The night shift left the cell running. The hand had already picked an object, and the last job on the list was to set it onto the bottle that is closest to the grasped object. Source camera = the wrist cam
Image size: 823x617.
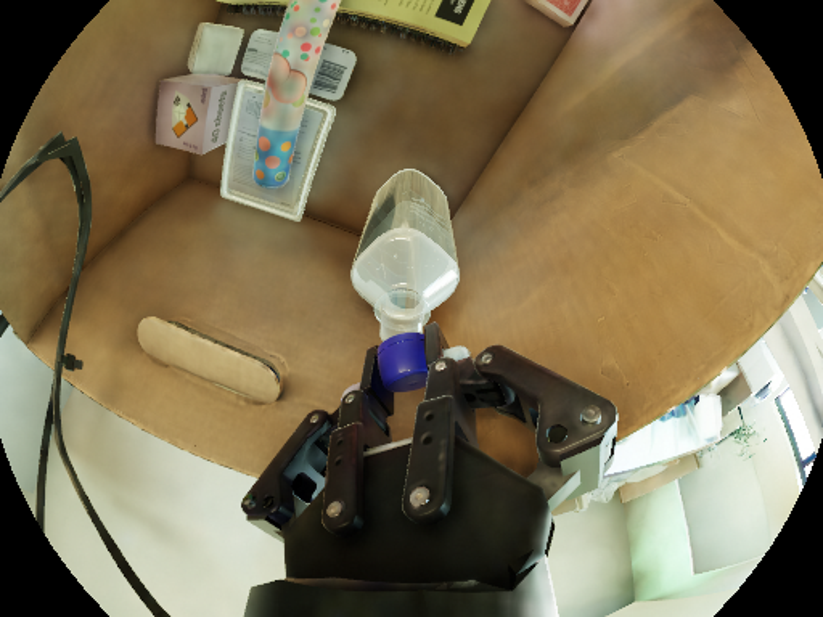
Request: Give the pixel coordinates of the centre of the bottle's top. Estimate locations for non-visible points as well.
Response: (400, 336)

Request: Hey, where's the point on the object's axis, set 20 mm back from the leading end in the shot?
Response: (412, 380)

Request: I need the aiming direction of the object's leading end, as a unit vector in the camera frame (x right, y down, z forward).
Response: [-0.23, -0.81, 0.53]

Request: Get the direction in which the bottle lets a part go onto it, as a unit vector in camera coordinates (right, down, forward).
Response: [0.03, -0.70, 0.71]

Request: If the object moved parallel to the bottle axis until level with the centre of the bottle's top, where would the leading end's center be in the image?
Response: (403, 336)

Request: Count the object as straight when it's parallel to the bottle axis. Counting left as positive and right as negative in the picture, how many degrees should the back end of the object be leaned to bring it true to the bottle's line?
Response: 15°

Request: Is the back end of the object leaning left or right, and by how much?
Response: Right, 15°

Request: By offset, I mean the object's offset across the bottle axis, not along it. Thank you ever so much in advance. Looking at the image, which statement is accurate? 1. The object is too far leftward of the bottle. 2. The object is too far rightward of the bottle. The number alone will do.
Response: 2

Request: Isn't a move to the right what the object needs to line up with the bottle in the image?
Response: No

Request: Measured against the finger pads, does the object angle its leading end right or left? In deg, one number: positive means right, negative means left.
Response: 1

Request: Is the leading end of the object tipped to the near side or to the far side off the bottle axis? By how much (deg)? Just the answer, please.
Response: Near side, 11°

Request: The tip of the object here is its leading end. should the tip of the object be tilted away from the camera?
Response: yes
